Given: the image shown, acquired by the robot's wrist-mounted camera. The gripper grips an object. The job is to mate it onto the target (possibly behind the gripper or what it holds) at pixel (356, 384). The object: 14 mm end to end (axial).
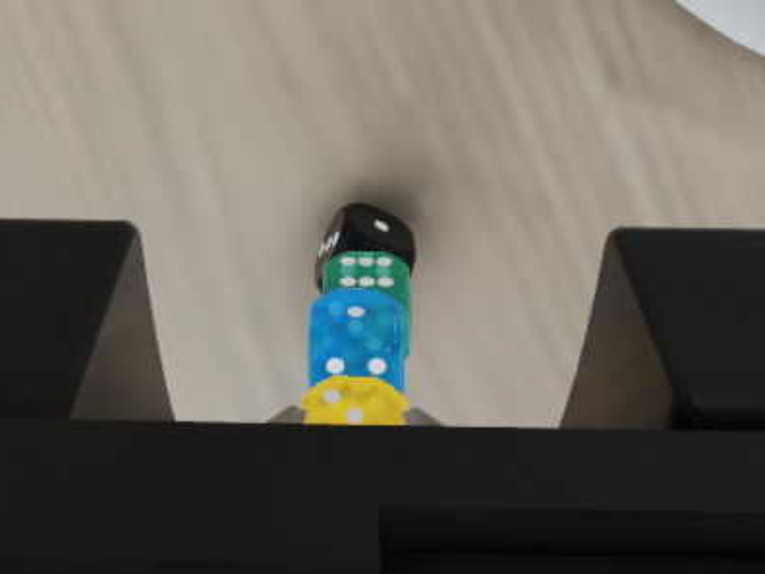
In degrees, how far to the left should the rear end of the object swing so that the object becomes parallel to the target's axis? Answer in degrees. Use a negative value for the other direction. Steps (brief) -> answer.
Leading end at (353, 408)
10 mm back along its center line: (353, 474)
If it were straight, that would be at (354, 461)
The difference has a component of 1.4 px to the left
At about 7.79 px/mm, that's 1.4 / 7.79 = 0.2 mm
Its rear end leans asin(0.2 / 10) = 1° that way, so its leading end points to the right
Answer: -1
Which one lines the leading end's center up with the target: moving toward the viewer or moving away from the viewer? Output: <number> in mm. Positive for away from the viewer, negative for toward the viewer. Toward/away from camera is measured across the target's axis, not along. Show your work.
Leading end at (353, 408), target at (356, 384)
Gap along the axis ≈ 7.4 mm
Pushed straight on, it lands at (352, 373)
Its miss has a component of 11.1 px toward the viewer
Scale that way ≈ 6.22 px/mm
Offset = 11.1 / 6.22 = 1.8 mm
Answer: 1.8
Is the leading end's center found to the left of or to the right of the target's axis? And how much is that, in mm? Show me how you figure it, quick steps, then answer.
Leading end at (353, 408), target at (356, 384)
Gap along the axis ≈ 7.4 mm
Pushed straight on, it lands at (352, 373)
Its miss has a component of 3.3 px to the left
Scale that way ≈ 6.97 px/mm
Offset = 3.3 / 6.97 = 0.5 mm
Answer: 0.5 mm left
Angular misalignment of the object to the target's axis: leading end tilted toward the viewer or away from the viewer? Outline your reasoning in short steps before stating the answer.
Leading end at (353, 408)
10 mm back along its center line: (353, 474)
If it were straight, that would be at (354, 461)
The difference has a component of 15.1 px away from the viewer
At about 6.83 px/mm, that's 15.1 / 6.83 = 2.2 mm
Its rear end leans asin(2.2 / 10) = 13° that way, so its leading end points toward the viewer
Answer: toward
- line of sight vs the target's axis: 36°
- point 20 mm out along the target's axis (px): (358, 488)
